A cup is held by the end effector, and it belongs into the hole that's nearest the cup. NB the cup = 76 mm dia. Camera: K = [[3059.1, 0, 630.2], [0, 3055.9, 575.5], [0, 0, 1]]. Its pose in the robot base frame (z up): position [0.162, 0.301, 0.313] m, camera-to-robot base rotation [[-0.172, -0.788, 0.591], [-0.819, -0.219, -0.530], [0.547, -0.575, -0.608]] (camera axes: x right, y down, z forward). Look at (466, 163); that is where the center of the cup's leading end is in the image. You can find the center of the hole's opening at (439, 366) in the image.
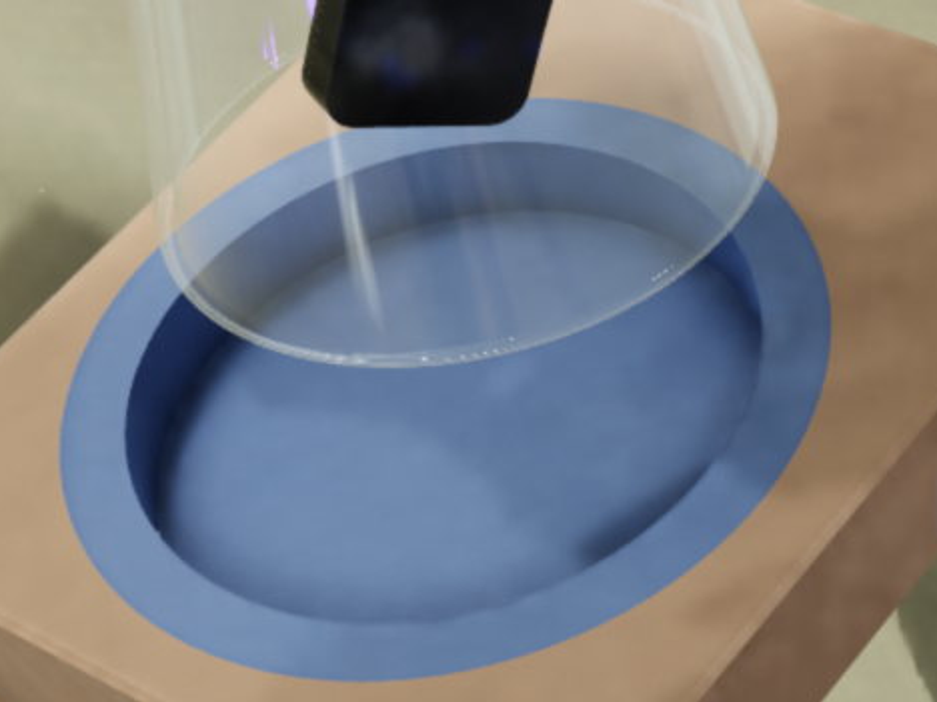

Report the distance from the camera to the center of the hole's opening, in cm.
36.2 cm

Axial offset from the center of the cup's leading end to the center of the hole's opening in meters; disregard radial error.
0.0082 m

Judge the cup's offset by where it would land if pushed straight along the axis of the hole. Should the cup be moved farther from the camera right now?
No

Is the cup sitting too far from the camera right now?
Yes

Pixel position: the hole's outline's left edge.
(128, 469)

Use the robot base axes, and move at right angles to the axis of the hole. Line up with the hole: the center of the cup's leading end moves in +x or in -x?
-x

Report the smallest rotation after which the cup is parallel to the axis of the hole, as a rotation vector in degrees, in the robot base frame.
[-2, -4, 4]

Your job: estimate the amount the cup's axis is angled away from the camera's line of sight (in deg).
55

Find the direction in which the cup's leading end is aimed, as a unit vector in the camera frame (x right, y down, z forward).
[0.17, 0.71, 0.69]

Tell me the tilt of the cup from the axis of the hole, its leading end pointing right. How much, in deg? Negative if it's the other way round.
-3

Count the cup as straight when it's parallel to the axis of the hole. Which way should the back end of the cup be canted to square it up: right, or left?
It should be canted left.

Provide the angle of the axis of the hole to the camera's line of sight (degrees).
46

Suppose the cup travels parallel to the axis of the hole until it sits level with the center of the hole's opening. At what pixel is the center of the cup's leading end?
(481, 212)

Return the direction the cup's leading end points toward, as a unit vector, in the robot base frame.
[-0.18, -0.65, -0.73]

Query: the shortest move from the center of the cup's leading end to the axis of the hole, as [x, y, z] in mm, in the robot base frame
[-24.4, 7.4, -4.3]

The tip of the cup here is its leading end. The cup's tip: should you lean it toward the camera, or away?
away

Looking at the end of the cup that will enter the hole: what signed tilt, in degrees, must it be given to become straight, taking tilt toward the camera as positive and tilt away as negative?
-5°

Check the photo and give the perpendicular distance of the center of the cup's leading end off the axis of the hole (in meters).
0.0258
